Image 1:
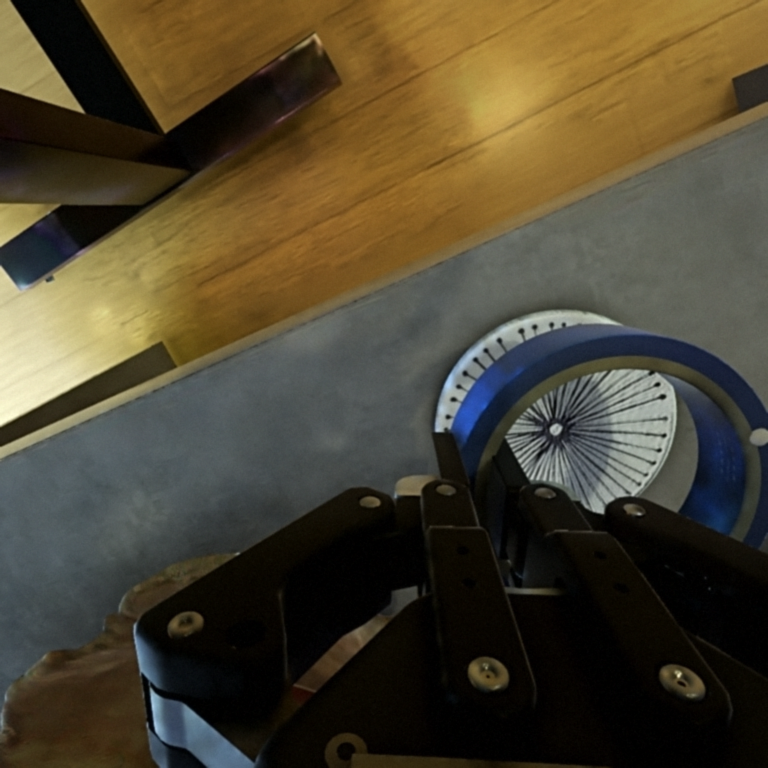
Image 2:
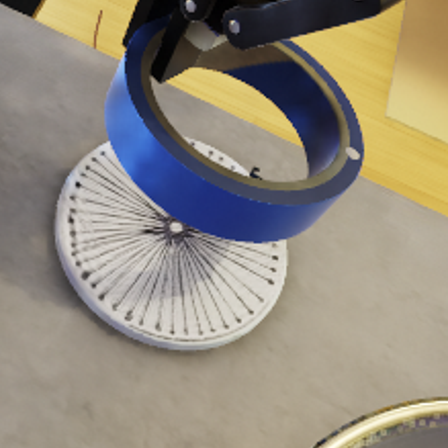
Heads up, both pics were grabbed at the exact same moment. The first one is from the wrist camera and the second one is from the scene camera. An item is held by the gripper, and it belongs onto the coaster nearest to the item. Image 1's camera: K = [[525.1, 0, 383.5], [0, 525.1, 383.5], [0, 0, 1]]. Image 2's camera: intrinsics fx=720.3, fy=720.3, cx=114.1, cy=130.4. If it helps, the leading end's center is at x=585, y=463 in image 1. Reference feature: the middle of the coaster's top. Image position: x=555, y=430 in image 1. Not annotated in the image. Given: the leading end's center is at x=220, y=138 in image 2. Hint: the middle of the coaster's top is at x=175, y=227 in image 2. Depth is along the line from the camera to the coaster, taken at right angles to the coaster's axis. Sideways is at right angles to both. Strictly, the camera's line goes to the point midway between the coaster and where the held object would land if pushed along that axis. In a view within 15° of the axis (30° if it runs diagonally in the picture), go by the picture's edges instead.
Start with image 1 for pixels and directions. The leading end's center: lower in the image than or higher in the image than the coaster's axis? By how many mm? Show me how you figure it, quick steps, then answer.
Leading end at x=585, y=463, coaster at x=555, y=430
Gap along the axis ≈ 51.9 mm
Pushed straight on, it lands at x=544, y=409
Its miss has a component of 21.7 px up in the image
Scale that way ≈ 2.17 px/mm
Offset = 21.7 / 2.17 = 10.0 mm
Answer: 10.0 mm higher
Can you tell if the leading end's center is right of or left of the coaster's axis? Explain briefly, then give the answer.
Leading end at x=585, y=463, coaster at x=555, y=430
Gap along the axis ≈ 51.9 mm
Pushed straight on, it lands at x=544, y=409
Its miss has a component of 13.4 px left
Scale that way ≈ 2.33 px/mm
Offset = 13.4 / 2.33 = 5.8 mm
Answer: Left
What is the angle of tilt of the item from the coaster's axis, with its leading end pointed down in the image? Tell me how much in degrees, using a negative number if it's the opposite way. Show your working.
Leading end at x=585, y=463
20 mm back along its center line: x=610, y=487
If it were straight, that would be at x=607, y=493
The difference has a component of 5.9 px up in the image
At about 3.01 px/mm, that's 5.9 / 3.01 = 2.0 mm
Its back end leans asin(2.0 / 20) = 6° that way, so its leading end points down in the image
Answer: 6
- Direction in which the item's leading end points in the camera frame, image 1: [0.01, -0.21, 0.98]
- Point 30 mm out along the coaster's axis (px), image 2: x=196, y=191
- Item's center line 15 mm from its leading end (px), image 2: x=236, y=113
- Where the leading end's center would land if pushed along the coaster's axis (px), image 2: x=181, y=206
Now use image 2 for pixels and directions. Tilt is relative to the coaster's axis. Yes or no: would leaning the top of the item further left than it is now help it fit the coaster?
yes
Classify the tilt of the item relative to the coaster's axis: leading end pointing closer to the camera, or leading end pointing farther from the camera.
Closer
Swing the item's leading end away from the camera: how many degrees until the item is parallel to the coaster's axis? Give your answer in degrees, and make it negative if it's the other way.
5
